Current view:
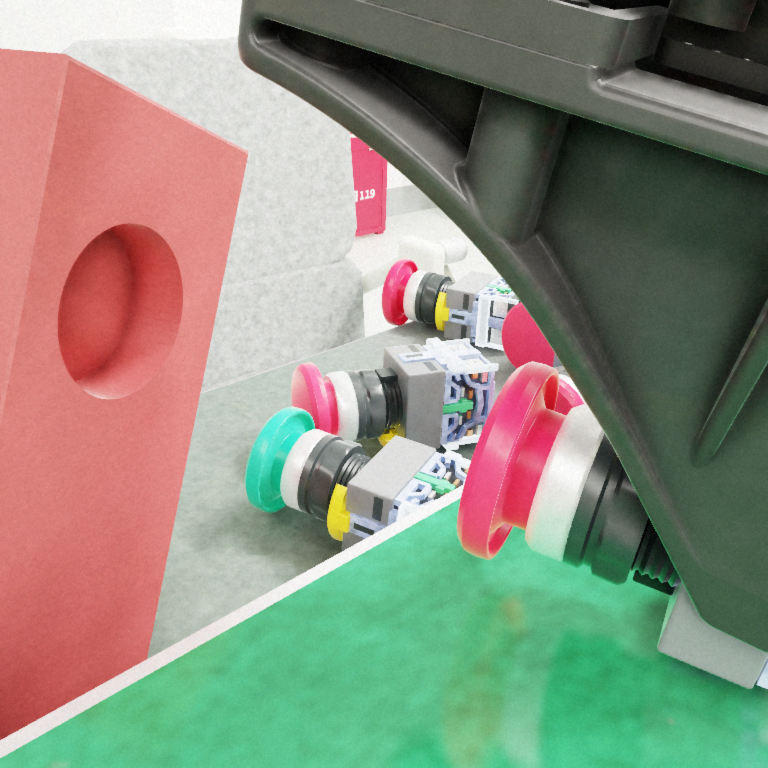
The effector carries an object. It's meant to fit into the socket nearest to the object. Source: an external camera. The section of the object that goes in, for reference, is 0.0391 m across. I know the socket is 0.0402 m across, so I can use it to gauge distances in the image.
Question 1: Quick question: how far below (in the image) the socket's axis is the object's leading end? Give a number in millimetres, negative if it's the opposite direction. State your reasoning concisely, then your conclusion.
Leading end at [486, 450], socket at [126, 312]
Gap along the axis ≈ 86.6 mm
Pushed straight in, it lands at [138, 360]
Its miss has a component of 43.3 px down in the image
Scale that way ≈ 4.33 px/mm
Offset = 43.3 / 4.33 = 10.0 mm
Answer: 10.0
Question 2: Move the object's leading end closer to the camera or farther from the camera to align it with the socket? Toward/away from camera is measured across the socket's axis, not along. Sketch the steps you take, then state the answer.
Leading end at [486, 450], socket at [126, 312]
Gap along the axis ≈ 86.6 mm
Pushed straight in, it lands at [138, 360]
Its miss has a component of 23.4 px farther from the camera
Scale that way ≈ 2.9 px/mm
Offset = 23.4 / 2.9 = 8.1 mm
Answer: Closer
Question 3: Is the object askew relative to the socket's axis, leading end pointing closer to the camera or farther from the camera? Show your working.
If it were straight, the object would be seen about 75° from end-on
It's seen about 79° from end-on
Its rear end leans 79 - 75 = 4° farther from the camera, so its leading end points closer to the camera
Answer: Closer
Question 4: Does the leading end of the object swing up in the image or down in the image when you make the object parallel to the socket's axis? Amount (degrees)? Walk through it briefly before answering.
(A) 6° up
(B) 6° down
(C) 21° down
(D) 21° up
Leading end at [486, 450]
30 mm back along its center line: [638, 506]
If it were straight, that would be at [642, 491]
The difference has a component of 15.8 px down in the image
At about 5.49 px/mm, that's 15.8 / 5.49 = 2.9 mm
Its rear end leans asin(2.9 / 30) = 6° that way, so its leading end points up in the image
Answer: B
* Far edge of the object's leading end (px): [502, 452]
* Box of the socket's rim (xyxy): [57, 223, 182, 399]
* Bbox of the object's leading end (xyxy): [449, 365, 518, 536]
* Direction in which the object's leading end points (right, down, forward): [-0.89, -0.31, 0.33]
